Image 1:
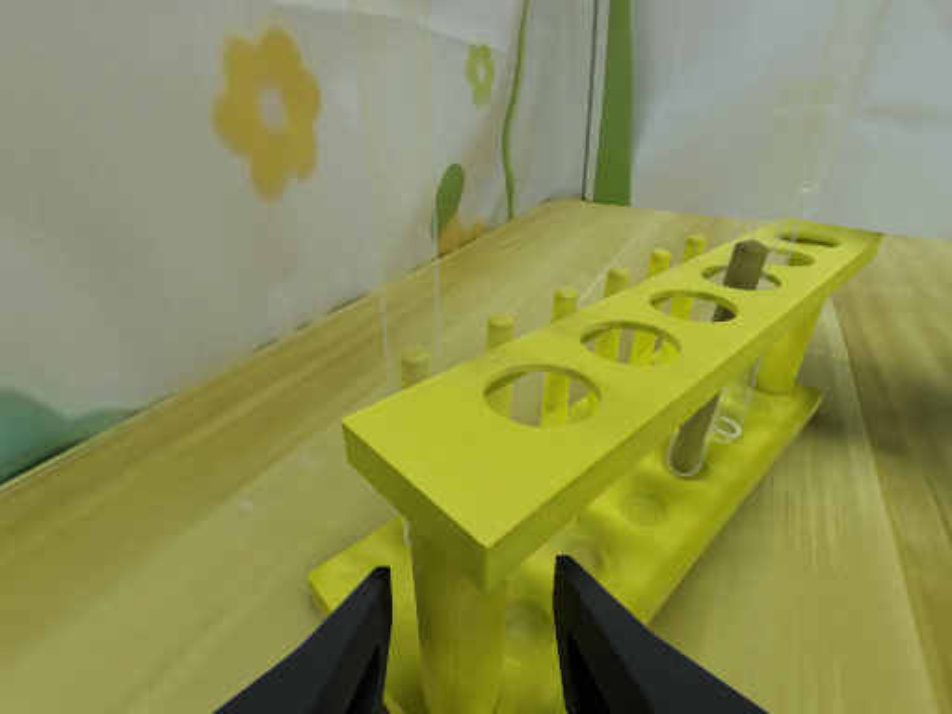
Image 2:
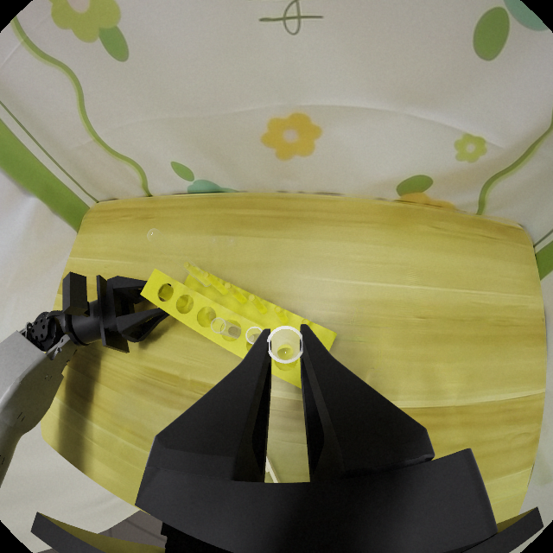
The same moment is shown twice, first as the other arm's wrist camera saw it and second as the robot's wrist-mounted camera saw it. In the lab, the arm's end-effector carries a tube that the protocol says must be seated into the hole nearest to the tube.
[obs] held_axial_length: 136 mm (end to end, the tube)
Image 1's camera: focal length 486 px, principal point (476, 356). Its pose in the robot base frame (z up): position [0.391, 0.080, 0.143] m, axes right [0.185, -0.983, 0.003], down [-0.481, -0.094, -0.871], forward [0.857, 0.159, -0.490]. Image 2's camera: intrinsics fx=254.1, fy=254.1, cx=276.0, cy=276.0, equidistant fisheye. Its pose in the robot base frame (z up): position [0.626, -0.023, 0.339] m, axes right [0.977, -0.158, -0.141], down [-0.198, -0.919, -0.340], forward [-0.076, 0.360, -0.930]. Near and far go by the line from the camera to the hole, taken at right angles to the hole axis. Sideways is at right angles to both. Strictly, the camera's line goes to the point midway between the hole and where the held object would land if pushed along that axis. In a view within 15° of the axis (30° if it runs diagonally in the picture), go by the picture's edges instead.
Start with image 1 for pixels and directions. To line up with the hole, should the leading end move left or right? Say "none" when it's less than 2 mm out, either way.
right
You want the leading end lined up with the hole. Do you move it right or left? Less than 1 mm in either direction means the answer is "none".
right
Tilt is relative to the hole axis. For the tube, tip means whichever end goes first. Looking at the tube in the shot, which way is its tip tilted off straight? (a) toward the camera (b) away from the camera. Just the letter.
a
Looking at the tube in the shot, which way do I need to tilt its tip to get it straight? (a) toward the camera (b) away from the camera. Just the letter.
b
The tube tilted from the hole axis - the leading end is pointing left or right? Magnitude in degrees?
0 deg
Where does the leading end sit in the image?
(800, 197)
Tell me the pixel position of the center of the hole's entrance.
(806, 238)
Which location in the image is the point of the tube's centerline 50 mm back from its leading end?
(850, 43)
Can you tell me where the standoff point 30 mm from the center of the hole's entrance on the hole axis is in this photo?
(834, 156)
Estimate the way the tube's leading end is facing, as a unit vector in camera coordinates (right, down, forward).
[-0.07, 0.91, 0.41]
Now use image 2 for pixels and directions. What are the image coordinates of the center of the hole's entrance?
(285, 359)
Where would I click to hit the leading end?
(285, 352)
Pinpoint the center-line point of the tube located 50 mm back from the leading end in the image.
(285, 350)
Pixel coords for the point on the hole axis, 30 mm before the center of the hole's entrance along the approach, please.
(282, 358)
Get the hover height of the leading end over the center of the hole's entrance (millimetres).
15.2 mm
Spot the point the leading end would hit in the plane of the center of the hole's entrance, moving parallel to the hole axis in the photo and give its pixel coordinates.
(287, 352)
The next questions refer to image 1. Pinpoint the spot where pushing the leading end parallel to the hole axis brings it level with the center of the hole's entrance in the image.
(787, 236)
